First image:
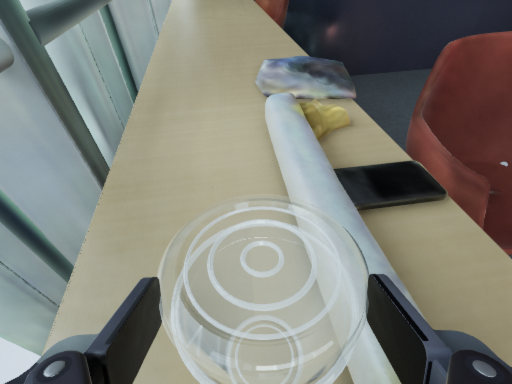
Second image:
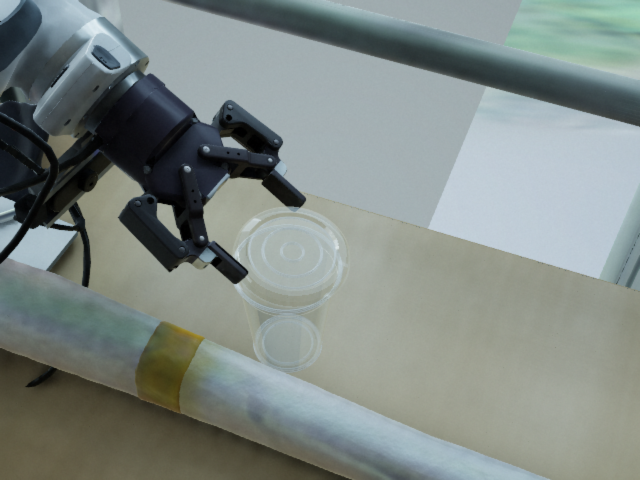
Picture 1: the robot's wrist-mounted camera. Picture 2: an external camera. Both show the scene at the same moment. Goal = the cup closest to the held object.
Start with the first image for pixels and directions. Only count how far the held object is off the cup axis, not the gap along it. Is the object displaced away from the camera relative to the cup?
Yes

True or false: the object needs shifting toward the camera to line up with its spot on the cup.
True

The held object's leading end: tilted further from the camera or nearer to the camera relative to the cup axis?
Nearer

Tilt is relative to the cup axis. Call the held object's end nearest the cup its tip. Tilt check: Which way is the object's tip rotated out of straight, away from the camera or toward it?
The tip is rotated 6° toward the camera.

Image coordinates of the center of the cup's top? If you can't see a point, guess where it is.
(264, 290)

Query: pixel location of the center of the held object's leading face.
(262, 268)

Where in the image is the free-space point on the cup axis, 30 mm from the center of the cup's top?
(264, 258)

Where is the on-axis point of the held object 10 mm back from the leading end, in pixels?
(262, 255)

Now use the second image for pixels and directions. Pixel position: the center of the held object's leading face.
(291, 257)

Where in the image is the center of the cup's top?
(286, 266)

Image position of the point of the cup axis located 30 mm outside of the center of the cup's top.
(286, 243)

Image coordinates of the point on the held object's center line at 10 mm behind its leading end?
(292, 250)

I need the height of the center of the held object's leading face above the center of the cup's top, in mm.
14

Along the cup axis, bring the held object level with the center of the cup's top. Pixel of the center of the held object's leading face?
(291, 267)

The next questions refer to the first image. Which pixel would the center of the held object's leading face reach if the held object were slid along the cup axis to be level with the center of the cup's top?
(262, 282)
